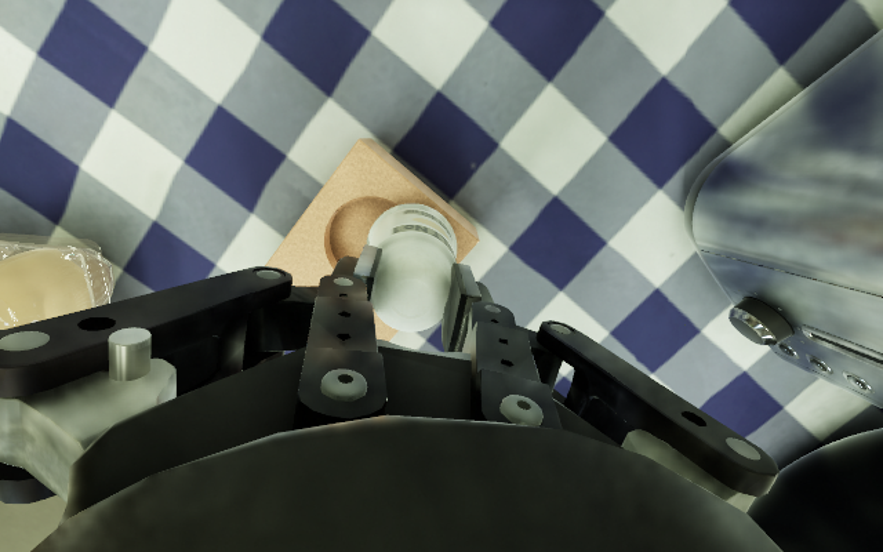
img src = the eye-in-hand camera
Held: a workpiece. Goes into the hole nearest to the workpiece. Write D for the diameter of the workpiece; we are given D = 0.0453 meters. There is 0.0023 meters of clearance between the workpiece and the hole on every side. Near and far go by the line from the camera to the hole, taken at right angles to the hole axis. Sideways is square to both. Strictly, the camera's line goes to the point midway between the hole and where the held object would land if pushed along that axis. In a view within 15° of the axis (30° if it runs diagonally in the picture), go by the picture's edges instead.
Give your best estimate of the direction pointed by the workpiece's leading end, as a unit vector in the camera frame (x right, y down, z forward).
[-0.06, -0.31, 0.95]
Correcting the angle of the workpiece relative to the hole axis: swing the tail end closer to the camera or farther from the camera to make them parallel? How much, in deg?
farther, 2°
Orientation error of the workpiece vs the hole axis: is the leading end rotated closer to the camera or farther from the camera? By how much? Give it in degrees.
farther, 2°
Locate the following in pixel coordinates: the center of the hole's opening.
(372, 245)
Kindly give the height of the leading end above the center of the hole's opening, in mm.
2.6 mm
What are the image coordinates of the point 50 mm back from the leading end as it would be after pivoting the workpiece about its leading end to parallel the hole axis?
(401, 280)
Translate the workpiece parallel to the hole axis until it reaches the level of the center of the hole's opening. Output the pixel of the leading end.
(412, 246)
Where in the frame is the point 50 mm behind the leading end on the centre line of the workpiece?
(411, 279)
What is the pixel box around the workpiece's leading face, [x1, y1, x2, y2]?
[367, 203, 456, 290]
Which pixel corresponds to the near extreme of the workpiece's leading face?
(432, 208)
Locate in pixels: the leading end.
(412, 248)
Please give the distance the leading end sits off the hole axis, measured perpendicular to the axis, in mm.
20.4 mm
